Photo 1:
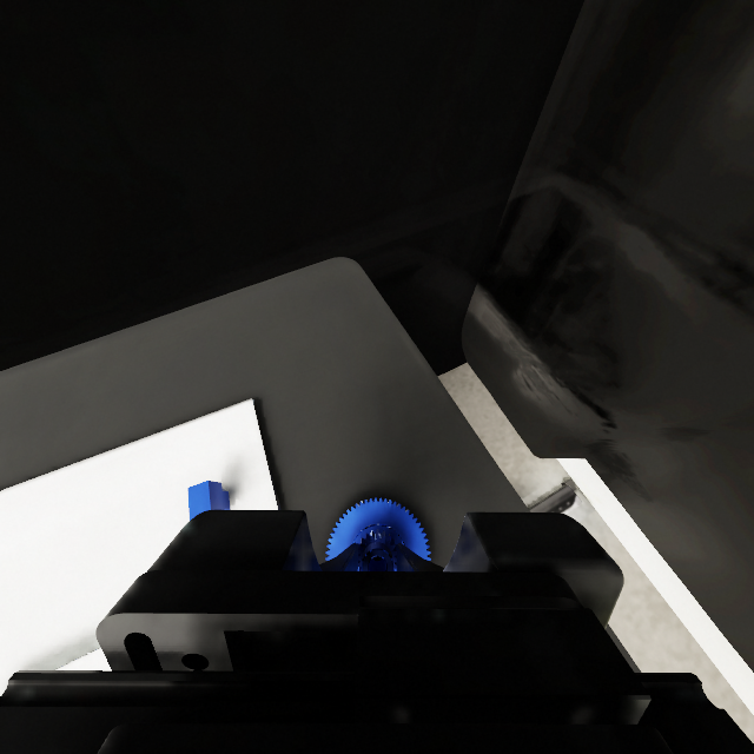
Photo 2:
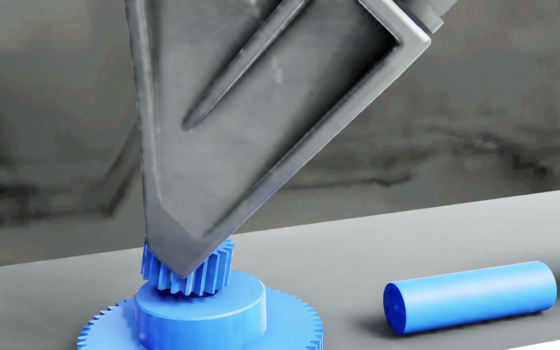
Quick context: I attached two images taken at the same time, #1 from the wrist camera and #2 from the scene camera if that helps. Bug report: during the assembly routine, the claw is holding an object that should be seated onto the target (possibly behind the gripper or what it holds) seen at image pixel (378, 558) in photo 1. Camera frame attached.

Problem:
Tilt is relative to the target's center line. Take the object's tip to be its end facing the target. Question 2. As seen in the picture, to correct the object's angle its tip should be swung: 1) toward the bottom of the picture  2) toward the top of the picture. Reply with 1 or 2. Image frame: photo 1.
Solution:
1
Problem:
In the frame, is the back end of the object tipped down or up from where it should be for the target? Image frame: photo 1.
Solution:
down
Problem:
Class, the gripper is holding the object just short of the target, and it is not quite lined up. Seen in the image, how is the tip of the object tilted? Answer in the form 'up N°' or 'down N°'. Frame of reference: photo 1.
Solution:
up 10°
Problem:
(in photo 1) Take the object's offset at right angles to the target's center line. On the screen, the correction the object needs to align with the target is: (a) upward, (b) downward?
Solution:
(b) downward
